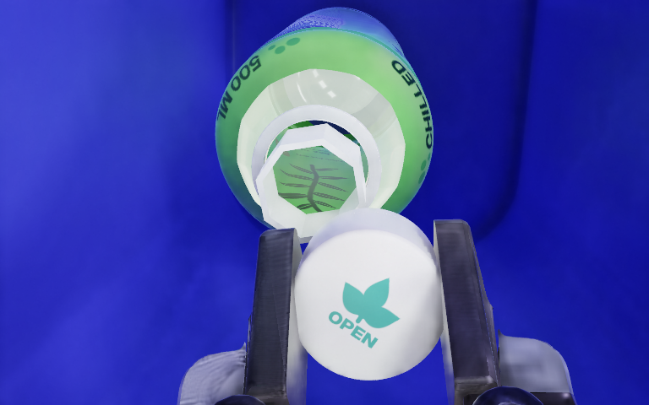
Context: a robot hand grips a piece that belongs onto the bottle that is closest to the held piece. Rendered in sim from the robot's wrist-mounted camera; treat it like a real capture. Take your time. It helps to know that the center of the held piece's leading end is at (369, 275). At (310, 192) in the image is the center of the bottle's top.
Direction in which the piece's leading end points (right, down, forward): [0.08, -0.18, 0.98]
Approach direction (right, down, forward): [0.05, -0.30, 0.95]
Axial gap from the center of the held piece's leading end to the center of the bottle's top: 8.7 mm
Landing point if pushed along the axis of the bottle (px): (368, 260)
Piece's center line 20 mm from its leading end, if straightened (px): (370, 318)
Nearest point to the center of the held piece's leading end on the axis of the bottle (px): (307, 204)
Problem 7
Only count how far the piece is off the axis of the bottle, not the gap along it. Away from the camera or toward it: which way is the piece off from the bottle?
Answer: away
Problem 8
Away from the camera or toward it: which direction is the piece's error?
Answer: Away from the camera.
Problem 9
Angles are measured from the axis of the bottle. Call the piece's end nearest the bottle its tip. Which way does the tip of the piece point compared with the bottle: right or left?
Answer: Right
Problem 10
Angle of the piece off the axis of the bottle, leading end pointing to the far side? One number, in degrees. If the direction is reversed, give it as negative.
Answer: +7
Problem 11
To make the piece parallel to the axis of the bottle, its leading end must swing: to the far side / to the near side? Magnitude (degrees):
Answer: Near side, 7 degrees
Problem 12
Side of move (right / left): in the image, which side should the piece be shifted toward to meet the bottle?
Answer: Left
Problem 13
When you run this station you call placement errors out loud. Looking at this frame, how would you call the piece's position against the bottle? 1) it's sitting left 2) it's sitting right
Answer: 2
